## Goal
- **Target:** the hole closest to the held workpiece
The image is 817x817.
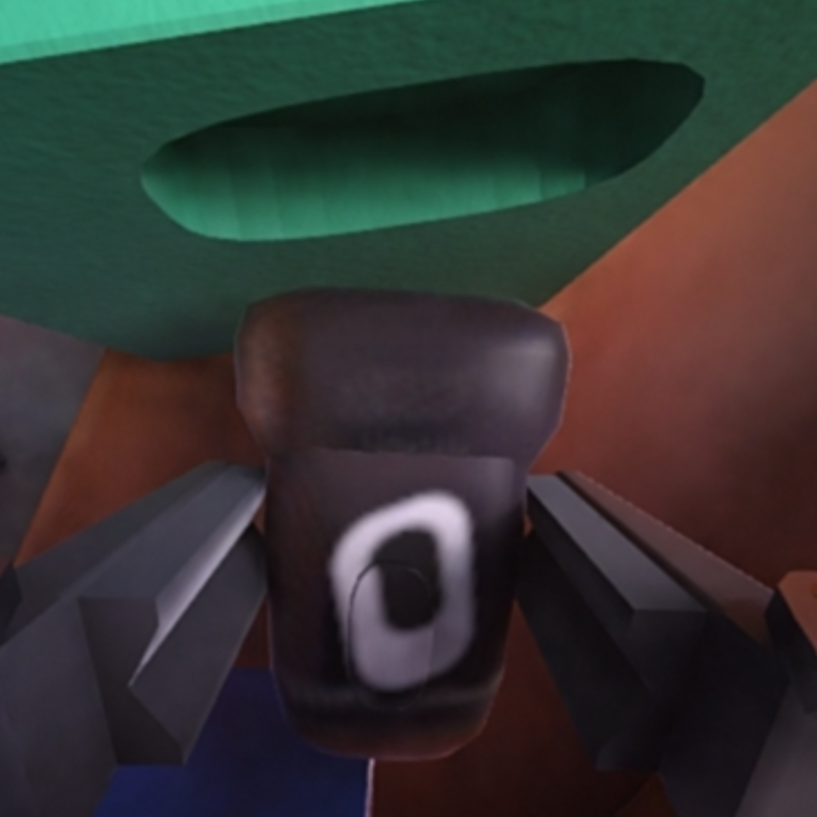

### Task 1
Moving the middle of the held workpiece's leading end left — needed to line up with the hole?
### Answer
No
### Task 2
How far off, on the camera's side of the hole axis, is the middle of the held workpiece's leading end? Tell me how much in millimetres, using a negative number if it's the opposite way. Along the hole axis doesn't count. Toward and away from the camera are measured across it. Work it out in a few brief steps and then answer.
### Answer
Leading end at (406, 296), hole at (416, 170)
Gap along the axis ≈ 6.9 mm
Pushed straight in, it lands at (400, 249)
Its miss has a component of 72.5 px farther from the camera
Scale that way ≈ 2.88 px/mm
Offset = 72.5 / 2.88 = 25.2 mm
So: -25.2
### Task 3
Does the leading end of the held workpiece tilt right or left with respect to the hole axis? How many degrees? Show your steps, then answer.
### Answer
Leading end at (406, 296)
50 mm back along its center line: (392, 577)
If it were straight, that would be at (443, 588)
The difference has a component of 51.5 px left
At about 5.21 px/mm, that's 51.5 / 5.21 = 9.9 mm
Its rear end leans asin(9.9 / 50) = 11° that way, so its leading end points right
So: Right, 11°
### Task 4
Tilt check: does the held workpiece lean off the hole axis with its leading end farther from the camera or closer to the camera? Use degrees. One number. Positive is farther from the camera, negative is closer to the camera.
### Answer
-7
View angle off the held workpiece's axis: 85°
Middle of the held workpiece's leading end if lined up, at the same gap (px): (424, 239)
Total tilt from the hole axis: 13°
